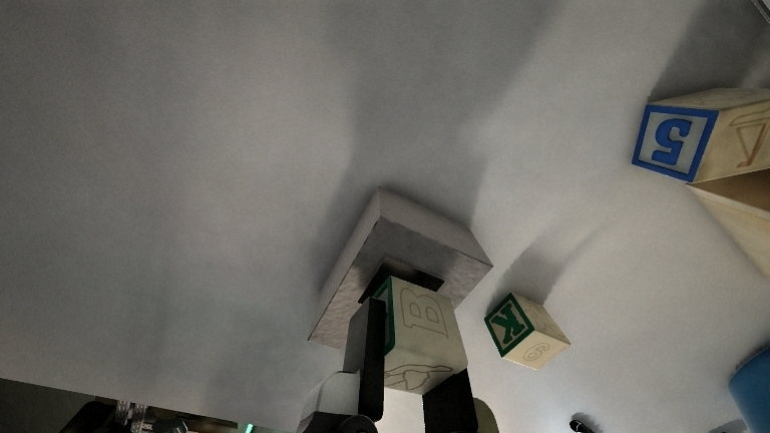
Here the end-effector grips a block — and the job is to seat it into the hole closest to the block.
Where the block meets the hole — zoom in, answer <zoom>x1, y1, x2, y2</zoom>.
<zoom>320, 230, 510, 420</zoom>
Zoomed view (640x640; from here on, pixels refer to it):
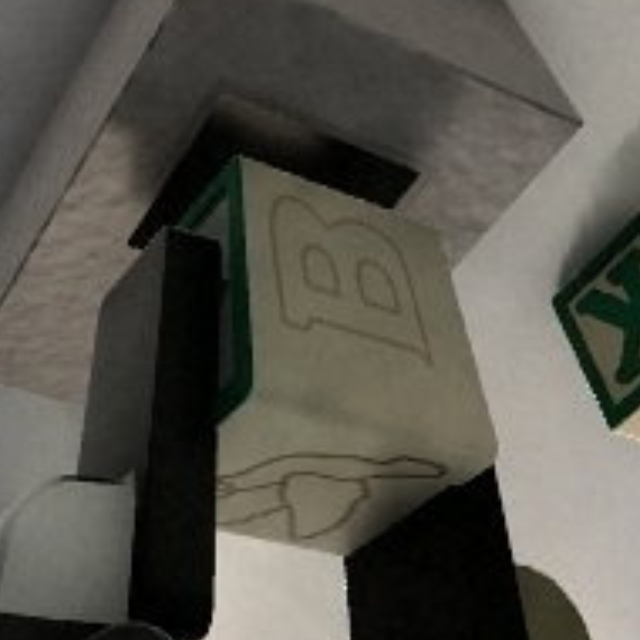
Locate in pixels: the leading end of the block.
(281, 250)
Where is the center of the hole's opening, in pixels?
(270, 209)
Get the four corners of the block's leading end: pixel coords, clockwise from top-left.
(237, 147), (438, 221), (315, 332), (130, 277)
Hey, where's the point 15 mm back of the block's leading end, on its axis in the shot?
(291, 356)
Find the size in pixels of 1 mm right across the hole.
7.0
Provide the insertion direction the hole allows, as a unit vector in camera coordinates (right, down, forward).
[-0.04, -0.47, 0.88]
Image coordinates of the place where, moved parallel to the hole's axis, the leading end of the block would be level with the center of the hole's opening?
(275, 209)
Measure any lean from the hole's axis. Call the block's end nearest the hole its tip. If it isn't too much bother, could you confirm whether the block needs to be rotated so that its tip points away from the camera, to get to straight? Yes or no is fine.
Yes
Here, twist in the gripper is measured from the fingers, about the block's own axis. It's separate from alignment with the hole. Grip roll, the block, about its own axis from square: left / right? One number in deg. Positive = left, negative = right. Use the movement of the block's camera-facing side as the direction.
-2
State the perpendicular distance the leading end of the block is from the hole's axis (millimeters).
0.7
